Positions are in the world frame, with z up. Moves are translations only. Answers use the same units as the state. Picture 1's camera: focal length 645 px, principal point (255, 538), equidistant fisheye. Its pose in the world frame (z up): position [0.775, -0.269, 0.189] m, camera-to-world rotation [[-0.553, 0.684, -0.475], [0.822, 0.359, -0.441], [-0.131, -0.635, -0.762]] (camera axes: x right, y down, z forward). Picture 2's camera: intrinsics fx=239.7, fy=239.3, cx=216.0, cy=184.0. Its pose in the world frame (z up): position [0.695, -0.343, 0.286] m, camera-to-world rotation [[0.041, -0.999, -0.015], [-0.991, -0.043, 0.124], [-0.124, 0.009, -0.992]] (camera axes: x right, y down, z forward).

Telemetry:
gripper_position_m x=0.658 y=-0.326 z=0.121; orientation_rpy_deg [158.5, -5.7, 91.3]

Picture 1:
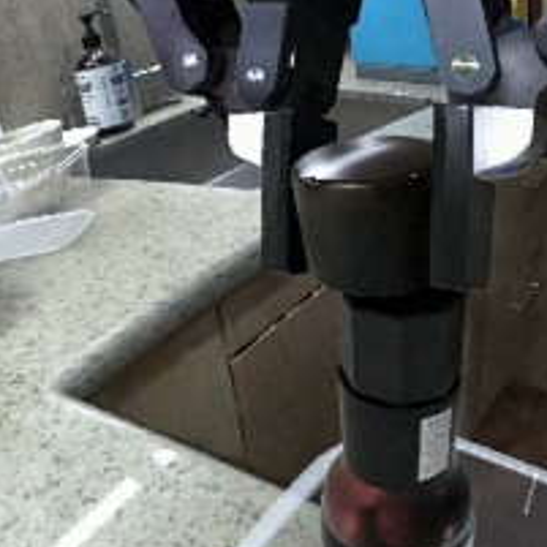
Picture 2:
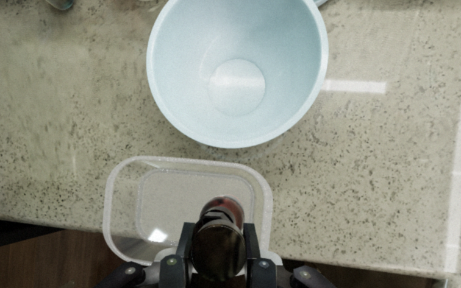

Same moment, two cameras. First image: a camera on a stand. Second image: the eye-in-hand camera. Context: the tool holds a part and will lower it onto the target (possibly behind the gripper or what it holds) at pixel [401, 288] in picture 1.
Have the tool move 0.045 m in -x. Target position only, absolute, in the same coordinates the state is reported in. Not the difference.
x=0.613 y=-0.326 z=0.121
